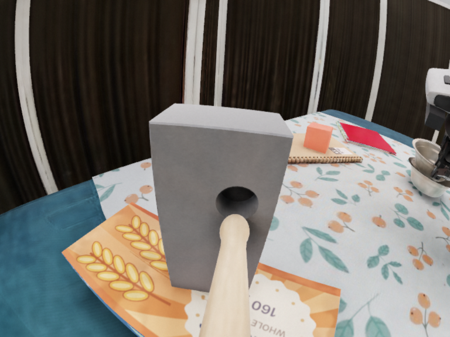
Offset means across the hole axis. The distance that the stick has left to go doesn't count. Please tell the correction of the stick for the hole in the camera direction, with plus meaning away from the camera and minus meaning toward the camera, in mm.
-5.7 mm

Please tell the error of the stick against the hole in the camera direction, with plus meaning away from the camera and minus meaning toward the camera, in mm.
+5.7 mm

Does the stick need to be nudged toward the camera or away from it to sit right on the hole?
Toward it

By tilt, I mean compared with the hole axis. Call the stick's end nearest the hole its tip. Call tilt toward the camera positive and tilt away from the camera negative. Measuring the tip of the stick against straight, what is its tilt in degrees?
+8°

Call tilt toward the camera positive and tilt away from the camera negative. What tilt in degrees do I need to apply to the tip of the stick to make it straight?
-8°
